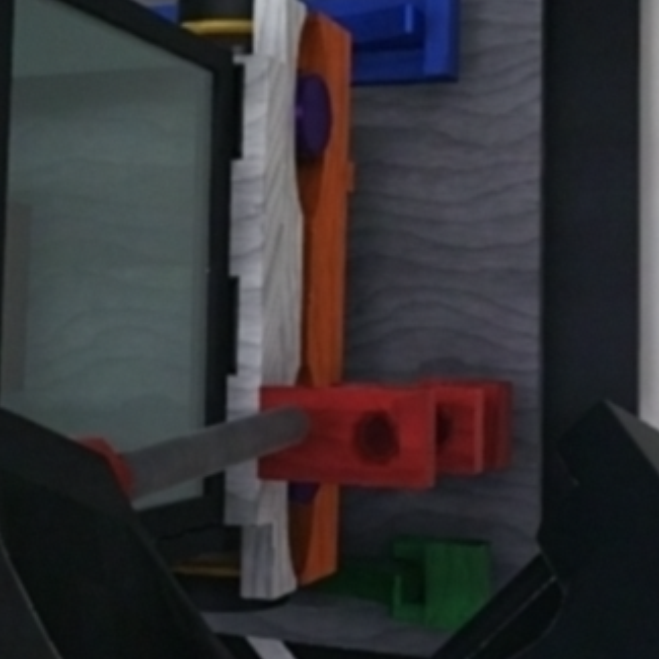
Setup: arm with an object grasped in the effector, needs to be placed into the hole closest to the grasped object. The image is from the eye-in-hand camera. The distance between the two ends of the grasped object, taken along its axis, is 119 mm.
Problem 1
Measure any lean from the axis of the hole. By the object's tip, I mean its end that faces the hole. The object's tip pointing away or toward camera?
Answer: toward
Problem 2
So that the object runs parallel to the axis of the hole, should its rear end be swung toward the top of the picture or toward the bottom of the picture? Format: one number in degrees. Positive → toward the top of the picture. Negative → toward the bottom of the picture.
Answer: 4
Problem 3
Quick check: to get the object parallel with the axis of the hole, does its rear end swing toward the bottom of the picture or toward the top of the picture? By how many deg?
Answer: up, 4°
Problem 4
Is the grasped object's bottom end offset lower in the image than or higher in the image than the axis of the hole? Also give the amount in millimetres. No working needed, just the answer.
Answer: higher, 5.6 mm
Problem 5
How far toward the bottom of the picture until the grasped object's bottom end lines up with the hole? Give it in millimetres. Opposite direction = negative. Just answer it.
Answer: 5.6
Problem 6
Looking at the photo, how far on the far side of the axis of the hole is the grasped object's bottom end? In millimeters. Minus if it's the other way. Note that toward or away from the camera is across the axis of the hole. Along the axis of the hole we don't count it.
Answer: 10.6
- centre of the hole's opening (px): (373, 437)
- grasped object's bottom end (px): (302, 420)
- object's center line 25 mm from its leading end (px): (250, 437)
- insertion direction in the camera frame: [0.37, 0.11, 0.92]
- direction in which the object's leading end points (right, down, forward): [0.39, 0.03, 0.92]
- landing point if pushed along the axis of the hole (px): (322, 418)
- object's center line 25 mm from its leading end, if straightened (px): (254, 426)
